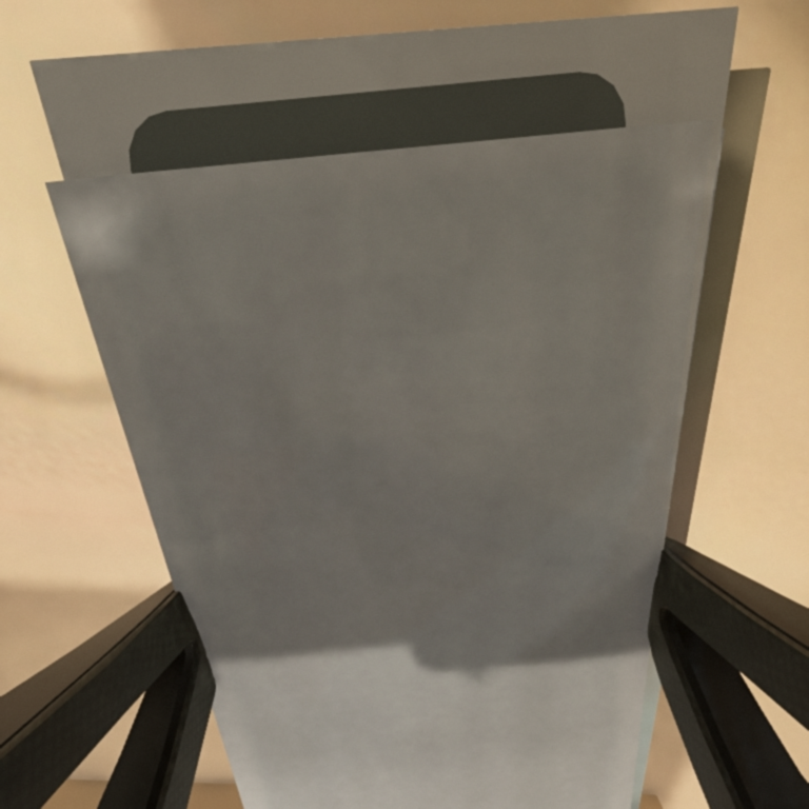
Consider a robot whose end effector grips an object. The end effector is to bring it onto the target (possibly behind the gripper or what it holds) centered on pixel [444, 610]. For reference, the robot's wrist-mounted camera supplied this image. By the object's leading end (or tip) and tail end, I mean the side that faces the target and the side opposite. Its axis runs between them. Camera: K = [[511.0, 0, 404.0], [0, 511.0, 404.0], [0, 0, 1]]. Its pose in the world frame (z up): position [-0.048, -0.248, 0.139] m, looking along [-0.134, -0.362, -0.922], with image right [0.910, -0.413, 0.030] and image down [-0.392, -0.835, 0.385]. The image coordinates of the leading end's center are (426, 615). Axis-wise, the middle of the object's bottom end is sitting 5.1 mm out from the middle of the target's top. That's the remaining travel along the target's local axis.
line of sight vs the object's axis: 44°
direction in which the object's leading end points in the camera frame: [-0.03, -0.37, 0.93]
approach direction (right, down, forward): [-0.03, -0.39, 0.92]
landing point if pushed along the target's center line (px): (424, 595)
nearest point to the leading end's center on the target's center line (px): (447, 631)

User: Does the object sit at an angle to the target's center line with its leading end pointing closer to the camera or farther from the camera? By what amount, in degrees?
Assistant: farther, 1°

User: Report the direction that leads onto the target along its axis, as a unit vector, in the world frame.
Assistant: [0.00, 0.00, -1.00]

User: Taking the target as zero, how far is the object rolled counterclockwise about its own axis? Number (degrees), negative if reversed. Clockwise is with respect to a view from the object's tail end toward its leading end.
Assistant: 0

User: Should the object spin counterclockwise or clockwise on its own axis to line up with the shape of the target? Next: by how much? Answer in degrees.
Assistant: 0°

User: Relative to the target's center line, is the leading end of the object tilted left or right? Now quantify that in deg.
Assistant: 0°

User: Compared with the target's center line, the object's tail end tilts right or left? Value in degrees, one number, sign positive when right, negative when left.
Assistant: 0

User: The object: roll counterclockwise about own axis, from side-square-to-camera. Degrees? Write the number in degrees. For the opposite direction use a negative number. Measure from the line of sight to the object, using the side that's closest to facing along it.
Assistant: -1

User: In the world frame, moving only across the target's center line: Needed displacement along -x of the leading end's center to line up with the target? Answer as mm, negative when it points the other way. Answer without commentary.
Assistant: -2

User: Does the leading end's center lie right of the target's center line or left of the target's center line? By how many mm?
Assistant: left, 3 mm

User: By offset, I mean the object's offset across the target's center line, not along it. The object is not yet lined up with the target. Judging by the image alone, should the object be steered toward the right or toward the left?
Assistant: Toward the right

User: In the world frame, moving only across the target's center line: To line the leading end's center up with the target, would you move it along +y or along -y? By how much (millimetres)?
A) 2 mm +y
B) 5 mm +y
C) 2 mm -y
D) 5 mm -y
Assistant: D

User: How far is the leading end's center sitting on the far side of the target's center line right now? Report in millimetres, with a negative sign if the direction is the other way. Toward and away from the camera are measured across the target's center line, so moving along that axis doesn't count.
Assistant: -4

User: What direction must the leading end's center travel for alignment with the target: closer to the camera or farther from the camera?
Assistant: farther
